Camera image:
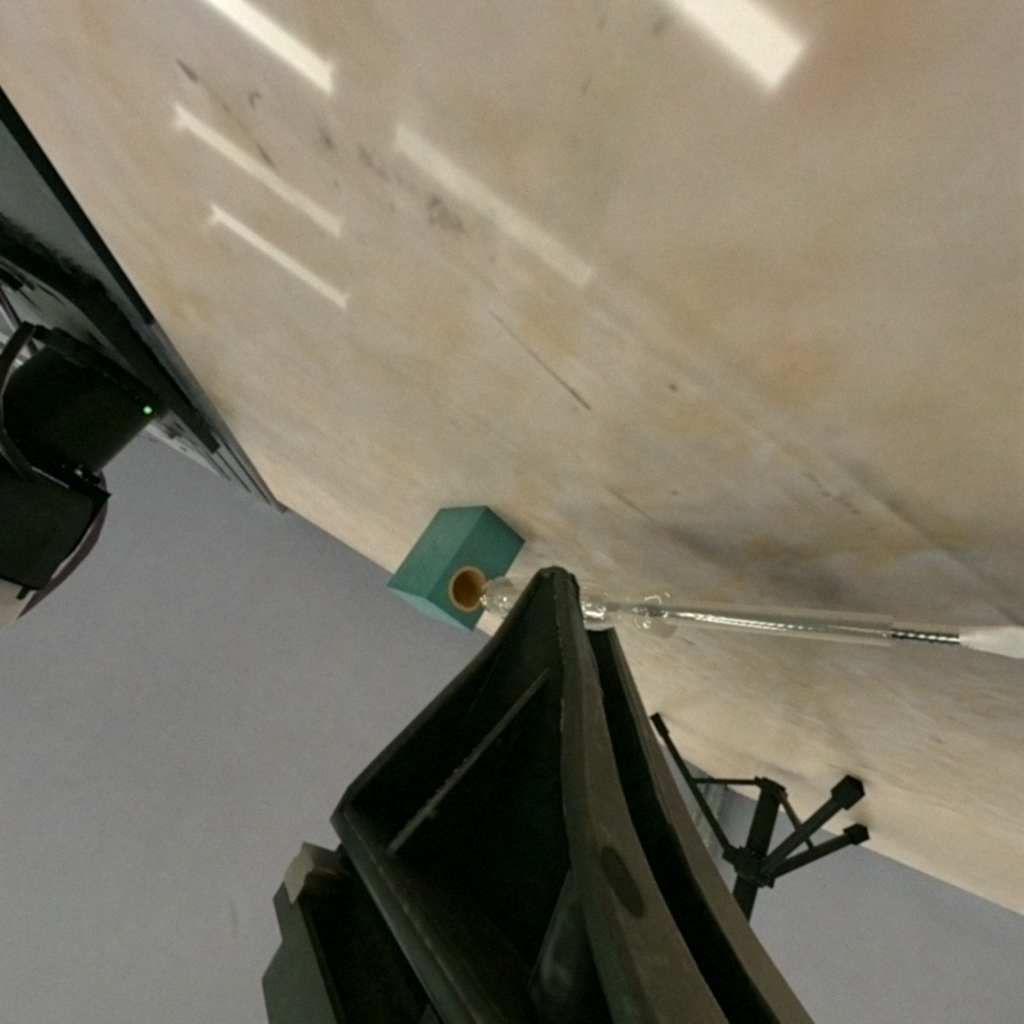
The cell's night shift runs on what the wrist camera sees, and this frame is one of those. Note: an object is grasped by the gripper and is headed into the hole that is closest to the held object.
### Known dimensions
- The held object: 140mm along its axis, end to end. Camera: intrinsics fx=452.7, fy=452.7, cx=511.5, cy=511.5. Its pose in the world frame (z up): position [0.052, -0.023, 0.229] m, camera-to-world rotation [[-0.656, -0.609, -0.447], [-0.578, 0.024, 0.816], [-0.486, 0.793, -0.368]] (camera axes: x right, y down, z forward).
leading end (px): (492, 595)
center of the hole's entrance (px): (468, 589)
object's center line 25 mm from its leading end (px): (535, 599)
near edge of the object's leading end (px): (478, 592)
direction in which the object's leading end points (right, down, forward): [-0.61, 0.10, 0.79]
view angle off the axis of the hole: 31 degrees
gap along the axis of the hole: 29 mm
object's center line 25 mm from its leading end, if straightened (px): (533, 605)
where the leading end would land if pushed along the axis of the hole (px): (455, 587)

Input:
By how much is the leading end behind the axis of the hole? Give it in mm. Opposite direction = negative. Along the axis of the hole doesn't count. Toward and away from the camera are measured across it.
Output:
-6

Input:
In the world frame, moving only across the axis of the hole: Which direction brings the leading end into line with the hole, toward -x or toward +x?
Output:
-x

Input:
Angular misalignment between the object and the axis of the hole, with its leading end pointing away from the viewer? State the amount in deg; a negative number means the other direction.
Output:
-1

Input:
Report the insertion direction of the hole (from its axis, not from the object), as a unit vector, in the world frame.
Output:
[0.00, 1.00, 0.00]

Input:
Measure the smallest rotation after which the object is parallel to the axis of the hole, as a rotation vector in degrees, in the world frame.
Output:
[-5, 0, -1]

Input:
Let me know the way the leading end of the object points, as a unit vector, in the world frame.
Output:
[-0.01, 1.00, 0.08]
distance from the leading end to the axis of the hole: 6 mm
